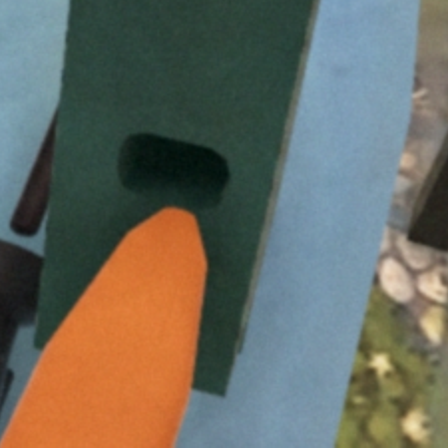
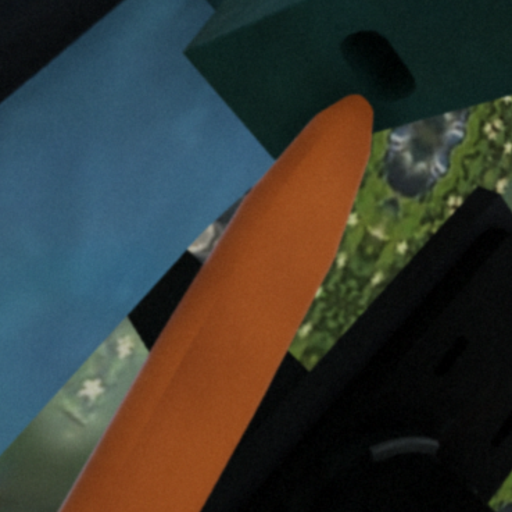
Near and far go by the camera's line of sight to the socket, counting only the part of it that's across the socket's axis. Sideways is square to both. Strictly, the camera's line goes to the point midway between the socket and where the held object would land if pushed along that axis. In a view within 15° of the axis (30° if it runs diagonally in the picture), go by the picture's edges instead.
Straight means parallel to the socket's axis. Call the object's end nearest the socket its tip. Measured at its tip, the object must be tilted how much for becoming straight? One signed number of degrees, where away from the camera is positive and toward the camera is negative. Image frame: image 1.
+5°
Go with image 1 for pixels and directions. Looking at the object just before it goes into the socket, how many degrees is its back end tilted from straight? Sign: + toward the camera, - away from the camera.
-5°
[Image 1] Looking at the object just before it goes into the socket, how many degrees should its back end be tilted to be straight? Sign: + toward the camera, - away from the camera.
+5°
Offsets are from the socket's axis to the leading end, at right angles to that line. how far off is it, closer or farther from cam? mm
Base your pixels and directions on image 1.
farther, 3.3 mm
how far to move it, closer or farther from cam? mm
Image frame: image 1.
closer, 3.3 mm
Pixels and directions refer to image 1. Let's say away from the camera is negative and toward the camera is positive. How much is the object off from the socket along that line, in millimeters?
-3.3 mm
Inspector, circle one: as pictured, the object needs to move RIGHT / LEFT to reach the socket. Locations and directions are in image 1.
Left
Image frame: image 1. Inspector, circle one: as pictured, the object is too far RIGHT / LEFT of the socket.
Right
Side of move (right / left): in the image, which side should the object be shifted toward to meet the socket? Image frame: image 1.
Left
